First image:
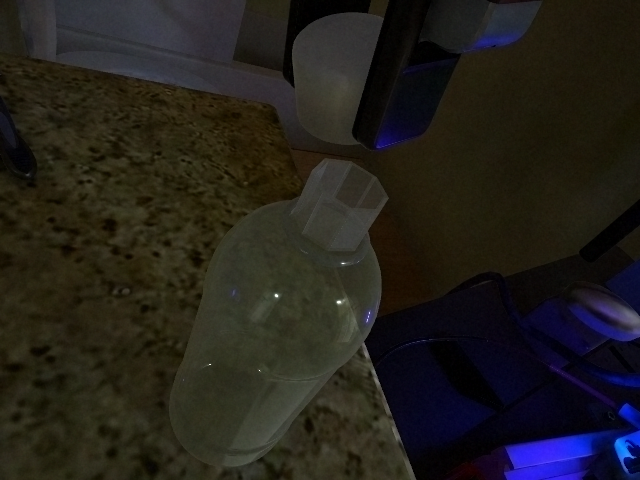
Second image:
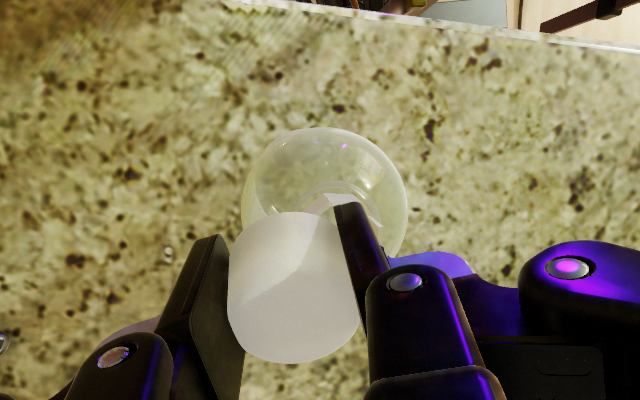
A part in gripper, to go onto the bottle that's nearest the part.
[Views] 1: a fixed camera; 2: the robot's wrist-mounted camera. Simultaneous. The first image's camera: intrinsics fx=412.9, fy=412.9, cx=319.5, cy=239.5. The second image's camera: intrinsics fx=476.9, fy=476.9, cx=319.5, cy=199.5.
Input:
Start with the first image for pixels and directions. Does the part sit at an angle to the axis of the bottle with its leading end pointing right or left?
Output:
right
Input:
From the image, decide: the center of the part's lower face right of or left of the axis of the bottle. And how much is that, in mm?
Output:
left, 9.9 mm
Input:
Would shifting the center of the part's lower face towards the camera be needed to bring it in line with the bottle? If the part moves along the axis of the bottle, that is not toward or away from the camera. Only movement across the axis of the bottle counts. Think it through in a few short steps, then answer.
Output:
The first image: leading end at (349, 108), bottle at (351, 184)
The second image: leading end at (290, 260), bottle at (343, 241)
Let g be the gap along the axis, d the offset away from the first image's camera, and s the offset to the right in the first image
s ≈ -9.9 mm
In the first image it looks 17.2 mm out along the axis: 0.84 g + 0.54 d + 0.03 s = 17.2
In the second image it looks -2.8 mm out along the axis: 0.27 g - 0.92 d - 0.3 s = -2.8
Solving: g = 14.1 mm, d = 10.4 mm
So: yes
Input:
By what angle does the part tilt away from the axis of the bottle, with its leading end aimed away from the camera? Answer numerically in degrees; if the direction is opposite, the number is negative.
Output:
18
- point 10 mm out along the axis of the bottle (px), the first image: (367, 155)
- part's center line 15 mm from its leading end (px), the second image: (294, 309)
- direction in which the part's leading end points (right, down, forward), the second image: [-0.10, -0.56, 0.82]
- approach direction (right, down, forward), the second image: [-0.10, -0.14, 0.99]
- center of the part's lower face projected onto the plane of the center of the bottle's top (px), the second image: (288, 245)
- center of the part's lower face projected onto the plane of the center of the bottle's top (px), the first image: (329, 151)
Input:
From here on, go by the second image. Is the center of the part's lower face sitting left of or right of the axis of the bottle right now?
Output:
left
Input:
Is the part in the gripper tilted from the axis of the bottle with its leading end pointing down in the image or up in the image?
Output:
up
